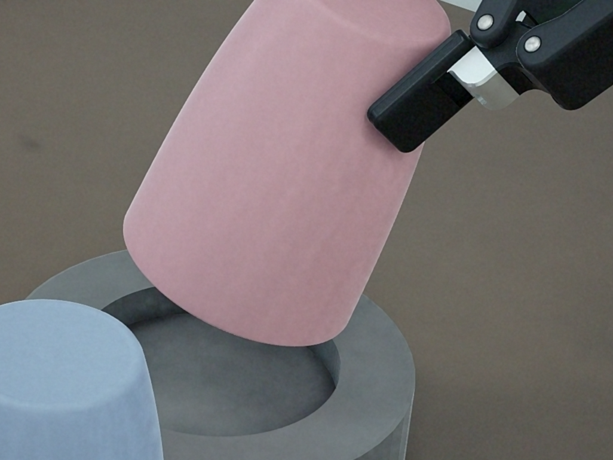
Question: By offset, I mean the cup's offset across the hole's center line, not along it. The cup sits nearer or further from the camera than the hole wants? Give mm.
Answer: Further, 9.8 mm.
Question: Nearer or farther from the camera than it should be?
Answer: farther
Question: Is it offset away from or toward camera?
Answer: Away
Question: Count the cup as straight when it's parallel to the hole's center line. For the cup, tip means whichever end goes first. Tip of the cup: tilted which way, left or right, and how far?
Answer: 18° to the left
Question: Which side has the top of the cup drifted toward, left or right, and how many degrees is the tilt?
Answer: Right, 18°
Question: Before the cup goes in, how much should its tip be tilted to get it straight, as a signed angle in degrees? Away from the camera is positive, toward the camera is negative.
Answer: +2°
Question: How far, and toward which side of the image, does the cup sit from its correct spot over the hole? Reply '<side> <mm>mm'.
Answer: right 6.0mm
